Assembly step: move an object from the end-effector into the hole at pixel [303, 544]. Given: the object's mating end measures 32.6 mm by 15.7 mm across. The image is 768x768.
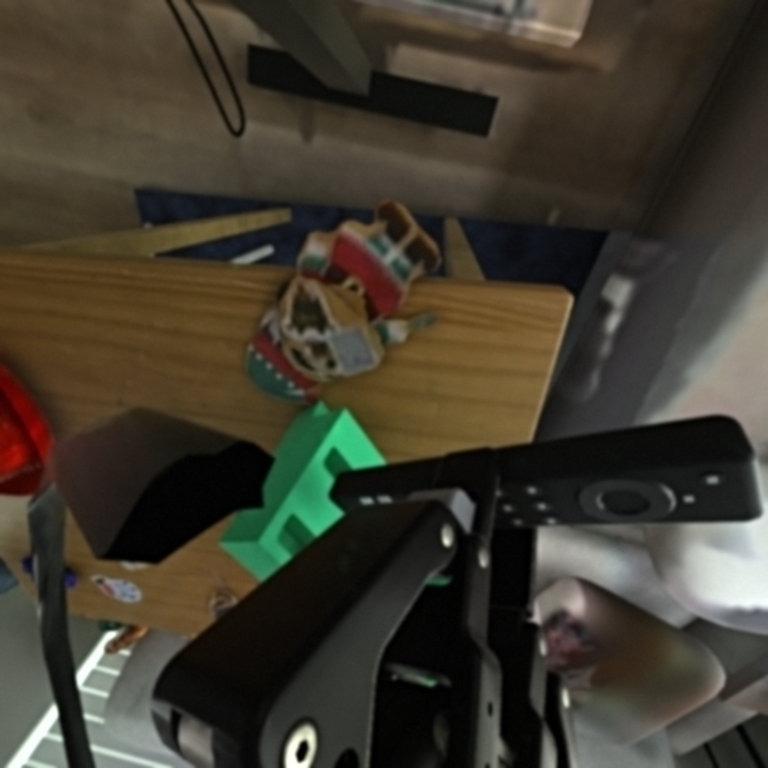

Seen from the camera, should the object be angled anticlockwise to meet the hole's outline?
No
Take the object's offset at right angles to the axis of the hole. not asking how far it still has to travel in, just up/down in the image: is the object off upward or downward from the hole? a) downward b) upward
b
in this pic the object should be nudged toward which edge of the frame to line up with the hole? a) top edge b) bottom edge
b
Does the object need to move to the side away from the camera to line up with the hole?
No
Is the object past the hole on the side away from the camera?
Yes
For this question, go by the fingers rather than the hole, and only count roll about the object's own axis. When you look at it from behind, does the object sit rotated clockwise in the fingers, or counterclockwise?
counterclockwise
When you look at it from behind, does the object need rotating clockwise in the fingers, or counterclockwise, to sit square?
clockwise
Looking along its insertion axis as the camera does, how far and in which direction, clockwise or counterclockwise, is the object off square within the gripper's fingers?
It's 6° counterclockwise off square in the fingers.
